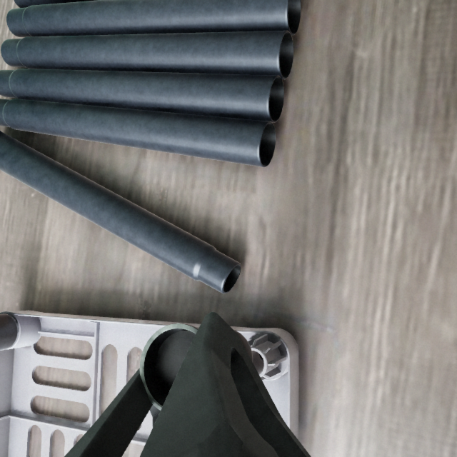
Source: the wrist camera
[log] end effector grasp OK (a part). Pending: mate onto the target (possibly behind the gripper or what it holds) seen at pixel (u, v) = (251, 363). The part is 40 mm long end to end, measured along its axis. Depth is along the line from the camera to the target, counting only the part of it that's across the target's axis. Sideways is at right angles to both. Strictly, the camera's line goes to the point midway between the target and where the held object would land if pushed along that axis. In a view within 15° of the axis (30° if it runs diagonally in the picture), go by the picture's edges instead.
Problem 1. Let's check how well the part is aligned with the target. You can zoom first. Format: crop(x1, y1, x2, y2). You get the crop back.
crop(130, 270, 290, 430)
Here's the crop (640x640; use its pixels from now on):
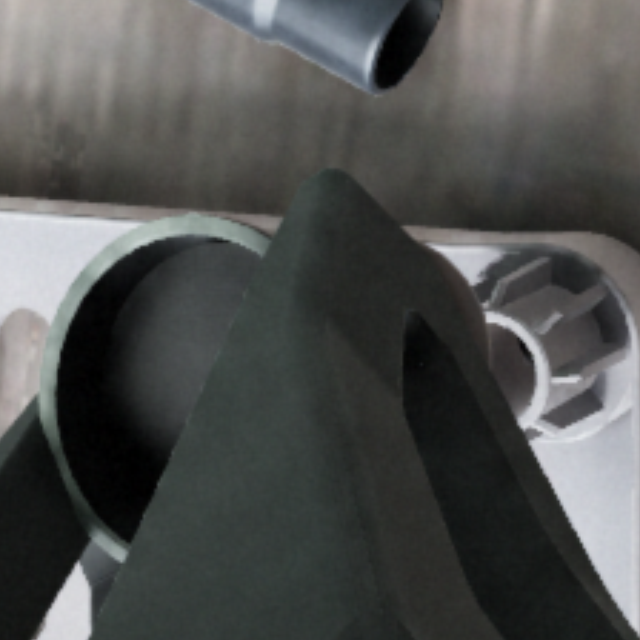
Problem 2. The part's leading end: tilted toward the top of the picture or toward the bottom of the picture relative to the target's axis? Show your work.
Leading end at (388, 350)
30 mm back along its center line: (247, 383)
If it were straight, that would be at (248, 416)
The difference has a component of 29.6 px toward the top of the picture
At about 12.5 px/mm, that's 29.6 / 12.5 = 2.4 mm
Its rear end leans asin(2.4 / 30) = 5° that way, so its leading end points toward the bottom of the picture
Final answer: down
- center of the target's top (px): (487, 374)
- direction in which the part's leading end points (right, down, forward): [0.38, 0.18, 0.91]
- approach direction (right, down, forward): [0.38, 0.09, 0.92]
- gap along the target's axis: 29.5 mm
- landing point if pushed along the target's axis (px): (487, 303)
